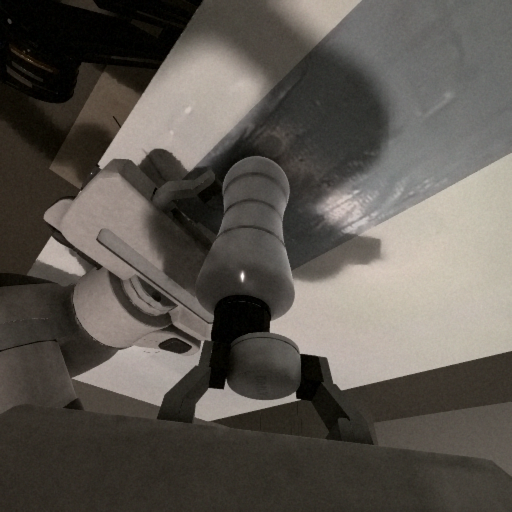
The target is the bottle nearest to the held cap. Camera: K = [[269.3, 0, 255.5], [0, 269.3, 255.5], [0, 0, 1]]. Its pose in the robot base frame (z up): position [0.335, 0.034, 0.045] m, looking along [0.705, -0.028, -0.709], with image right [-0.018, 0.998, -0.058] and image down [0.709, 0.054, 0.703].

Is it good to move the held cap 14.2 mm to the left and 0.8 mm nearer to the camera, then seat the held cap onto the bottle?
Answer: No. Tilt the held cap's rear end 5 degrees further from the camera, pivoting on its leading end. Then make that move, and slide it straight on.

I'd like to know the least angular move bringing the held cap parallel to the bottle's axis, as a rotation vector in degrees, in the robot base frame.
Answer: [1, 5, 0]

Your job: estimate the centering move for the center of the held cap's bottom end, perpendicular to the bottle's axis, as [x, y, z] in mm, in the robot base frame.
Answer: [-1.2, -14.1, 0.0]

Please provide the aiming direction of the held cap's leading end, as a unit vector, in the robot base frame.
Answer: [0.09, -0.01, -1.00]

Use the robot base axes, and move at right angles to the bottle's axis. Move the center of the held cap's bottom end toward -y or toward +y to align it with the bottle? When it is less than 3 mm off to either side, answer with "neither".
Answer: -y
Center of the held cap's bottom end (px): (263, 352)
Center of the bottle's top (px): (239, 340)
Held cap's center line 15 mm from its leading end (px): (263, 378)
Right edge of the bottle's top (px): (269, 342)
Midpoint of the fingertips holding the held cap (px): (263, 353)
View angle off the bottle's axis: 62 degrees
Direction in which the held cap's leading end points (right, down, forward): [0.04, -0.64, 0.77]
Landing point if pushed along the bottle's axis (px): (264, 342)
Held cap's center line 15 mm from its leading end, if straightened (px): (262, 379)
